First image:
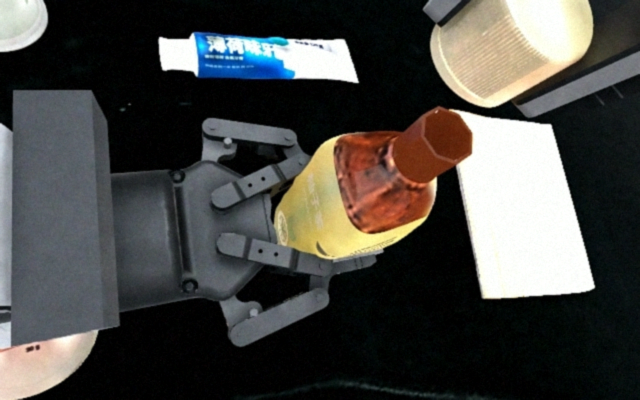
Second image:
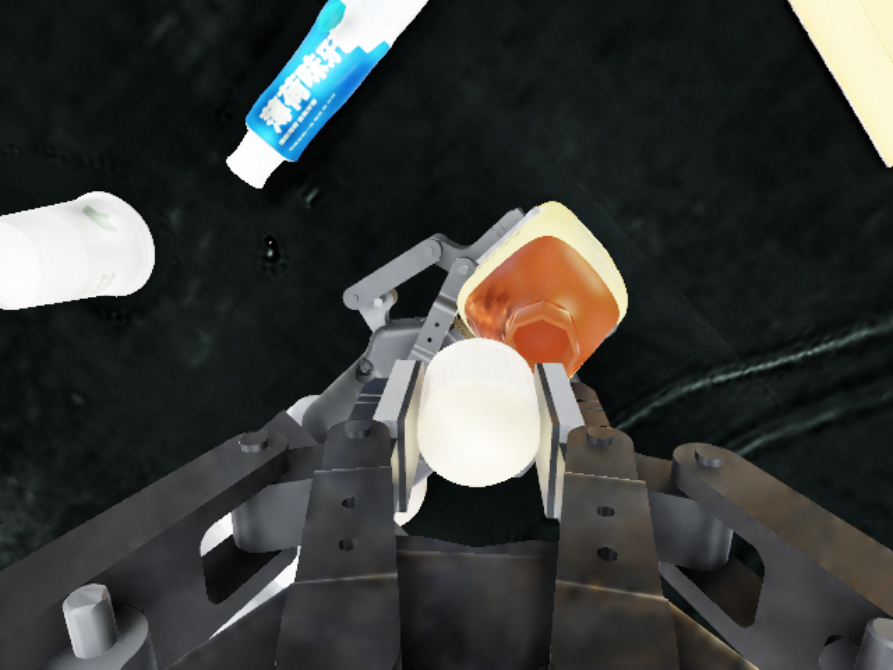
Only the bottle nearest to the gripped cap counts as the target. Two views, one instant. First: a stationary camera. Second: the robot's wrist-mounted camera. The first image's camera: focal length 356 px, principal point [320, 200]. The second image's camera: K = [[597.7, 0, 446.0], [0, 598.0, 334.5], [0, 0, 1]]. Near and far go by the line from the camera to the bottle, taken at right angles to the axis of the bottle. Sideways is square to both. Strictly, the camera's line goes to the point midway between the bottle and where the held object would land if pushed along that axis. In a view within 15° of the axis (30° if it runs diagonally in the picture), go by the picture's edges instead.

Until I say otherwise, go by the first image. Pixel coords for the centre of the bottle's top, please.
[447, 134]
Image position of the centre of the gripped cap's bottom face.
[471, 59]
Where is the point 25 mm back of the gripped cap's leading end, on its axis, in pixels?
[551, 4]
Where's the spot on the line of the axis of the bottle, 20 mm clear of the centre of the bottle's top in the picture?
[486, 107]
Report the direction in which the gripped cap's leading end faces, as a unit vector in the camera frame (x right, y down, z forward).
[-0.35, 0.15, 0.92]
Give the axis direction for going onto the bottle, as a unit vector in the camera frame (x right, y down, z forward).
[-0.31, 0.29, 0.90]
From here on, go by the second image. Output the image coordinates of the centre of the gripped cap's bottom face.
[479, 389]
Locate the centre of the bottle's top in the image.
[540, 352]
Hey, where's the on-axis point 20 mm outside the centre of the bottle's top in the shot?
[538, 373]
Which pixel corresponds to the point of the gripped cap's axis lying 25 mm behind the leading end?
[478, 435]
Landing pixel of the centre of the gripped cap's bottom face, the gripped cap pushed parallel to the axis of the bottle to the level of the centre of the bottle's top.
[491, 355]
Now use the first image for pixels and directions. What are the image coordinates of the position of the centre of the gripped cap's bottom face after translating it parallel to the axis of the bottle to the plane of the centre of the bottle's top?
[414, 112]
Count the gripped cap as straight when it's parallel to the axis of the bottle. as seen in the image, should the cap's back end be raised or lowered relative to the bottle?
it should be raised.
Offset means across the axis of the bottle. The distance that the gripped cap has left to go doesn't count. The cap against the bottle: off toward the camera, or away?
toward the camera
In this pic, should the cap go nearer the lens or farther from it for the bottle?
Farther
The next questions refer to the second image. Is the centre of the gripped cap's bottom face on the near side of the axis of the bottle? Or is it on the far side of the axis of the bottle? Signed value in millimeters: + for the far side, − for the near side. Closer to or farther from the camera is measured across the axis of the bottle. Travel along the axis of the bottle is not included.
4
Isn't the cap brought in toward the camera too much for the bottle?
No
